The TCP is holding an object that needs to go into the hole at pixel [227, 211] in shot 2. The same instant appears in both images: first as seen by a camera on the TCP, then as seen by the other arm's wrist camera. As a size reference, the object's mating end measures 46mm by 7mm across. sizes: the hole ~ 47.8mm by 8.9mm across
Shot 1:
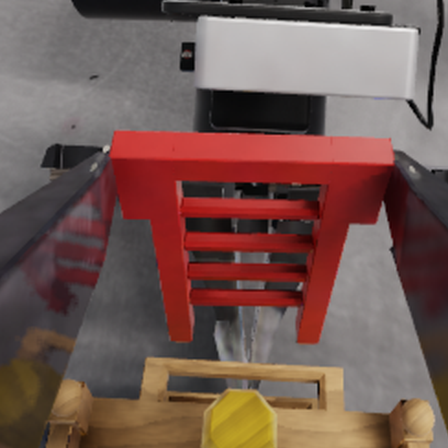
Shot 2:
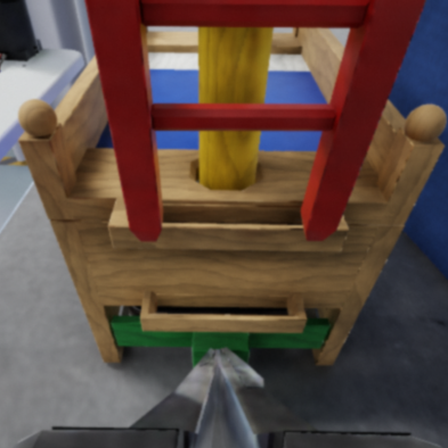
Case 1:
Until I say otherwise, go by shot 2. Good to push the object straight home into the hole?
Not yet. Swing the object's top 3 degrees away from the camera, pivoting on its leading end. Move the object 1.5 mm left and 13.6 mm away from the camera. Then guide it straight in.
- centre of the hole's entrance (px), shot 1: [242, 387]
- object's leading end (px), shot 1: [244, 336]
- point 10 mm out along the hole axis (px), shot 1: [243, 377]
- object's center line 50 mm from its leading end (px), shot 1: [247, 263]
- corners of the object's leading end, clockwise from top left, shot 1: [176, 328], [312, 330], [313, 345], [174, 343]
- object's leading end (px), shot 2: [231, 236]
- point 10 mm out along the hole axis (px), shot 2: [229, 178]
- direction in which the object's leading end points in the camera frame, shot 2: [-0.01, 0.65, 0.76]
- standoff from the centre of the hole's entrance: 2.8 mm
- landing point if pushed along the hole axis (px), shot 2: [230, 245]
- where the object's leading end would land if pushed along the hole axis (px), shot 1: [244, 339]

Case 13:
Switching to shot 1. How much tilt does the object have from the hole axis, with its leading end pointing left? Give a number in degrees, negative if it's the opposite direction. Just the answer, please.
0
